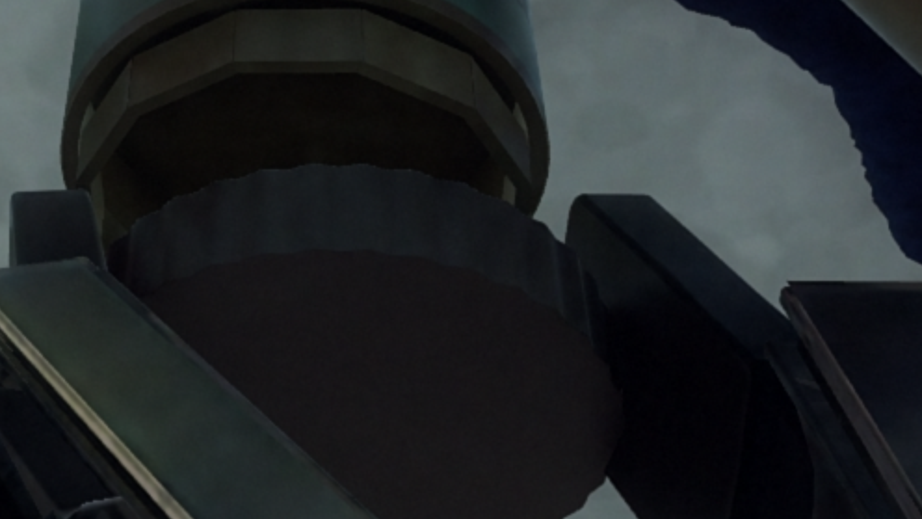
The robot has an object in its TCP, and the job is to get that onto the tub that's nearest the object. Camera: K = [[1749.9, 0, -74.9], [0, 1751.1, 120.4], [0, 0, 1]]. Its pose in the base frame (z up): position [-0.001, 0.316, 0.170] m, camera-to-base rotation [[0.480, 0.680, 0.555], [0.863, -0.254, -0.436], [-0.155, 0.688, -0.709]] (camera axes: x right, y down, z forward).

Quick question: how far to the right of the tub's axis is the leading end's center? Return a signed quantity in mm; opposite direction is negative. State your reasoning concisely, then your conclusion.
Leading end at [334, 346], tub at [297, 227]
Gap along the axis ≈ 8.4 mm
Pushed straight on, it lands at [333, 278]
Its miss has a component of 35.5 px right
Scale that way ≈ 10.68 px/mm
Offset = 35.5 / 10.68 = 3.3 mm
Answer: 3.3
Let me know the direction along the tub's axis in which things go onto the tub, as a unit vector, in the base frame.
[0.00, 0.00, -1.00]
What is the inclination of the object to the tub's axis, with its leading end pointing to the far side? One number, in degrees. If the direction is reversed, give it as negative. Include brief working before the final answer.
Leading end at [334, 346]
10 mm back along its center line: [336, 433]
If it were straight, that would be at [335, 433]
The difference has a component of 0.1 px to the far side
At about 6.76 px/mm, that's 0.1 / 6.76 = 0.0 mm
Its back end leans asin(0.0 / 10) = 0° that way
Answer: 0
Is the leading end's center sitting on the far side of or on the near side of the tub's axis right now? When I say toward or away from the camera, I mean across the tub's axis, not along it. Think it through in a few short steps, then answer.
Leading end at [334, 346], tub at [297, 227]
Gap along the axis ≈ 8.4 mm
Pushed straight on, it lands at [333, 278]
Its miss has a component of 50.9 px to the far side
Scale that way ≈ 7.04 px/mm
Offset = 50.9 / 7.04 = 7.2 mm
Answer: Far side
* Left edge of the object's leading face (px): [75, 340]
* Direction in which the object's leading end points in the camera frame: [0.15, -0.69, 0.71]
